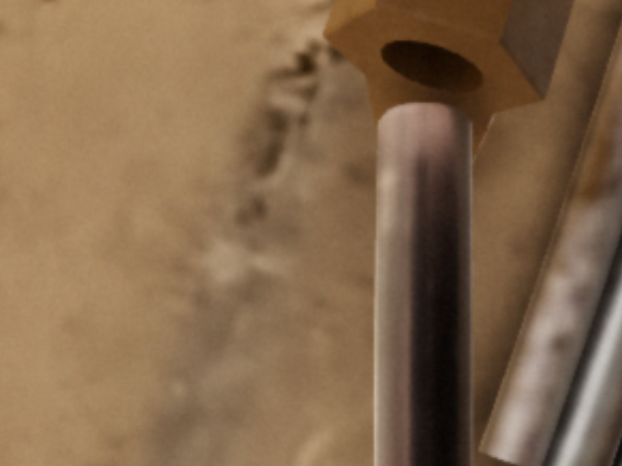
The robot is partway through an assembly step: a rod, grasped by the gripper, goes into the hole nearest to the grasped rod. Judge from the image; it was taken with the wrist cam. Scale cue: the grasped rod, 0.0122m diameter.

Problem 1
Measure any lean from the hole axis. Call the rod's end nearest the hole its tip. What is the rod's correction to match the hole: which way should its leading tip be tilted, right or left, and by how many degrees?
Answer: Right, 17 degrees
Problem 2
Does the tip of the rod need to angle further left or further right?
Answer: Further right
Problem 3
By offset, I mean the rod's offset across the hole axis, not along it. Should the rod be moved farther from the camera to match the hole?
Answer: No
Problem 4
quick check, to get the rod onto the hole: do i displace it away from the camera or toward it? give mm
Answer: toward the camera, 9.1 mm
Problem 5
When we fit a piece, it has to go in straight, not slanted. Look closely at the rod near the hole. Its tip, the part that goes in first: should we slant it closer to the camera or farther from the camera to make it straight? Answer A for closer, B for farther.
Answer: A
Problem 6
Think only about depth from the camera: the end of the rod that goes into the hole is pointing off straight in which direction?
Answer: Away from the camera
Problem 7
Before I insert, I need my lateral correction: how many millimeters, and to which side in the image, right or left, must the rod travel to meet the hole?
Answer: 1.1 mm, left
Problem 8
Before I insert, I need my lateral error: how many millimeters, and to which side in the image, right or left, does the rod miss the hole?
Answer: 1.1 mm, right
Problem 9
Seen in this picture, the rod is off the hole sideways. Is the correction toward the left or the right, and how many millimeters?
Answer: Toward the left, 1.1 mm
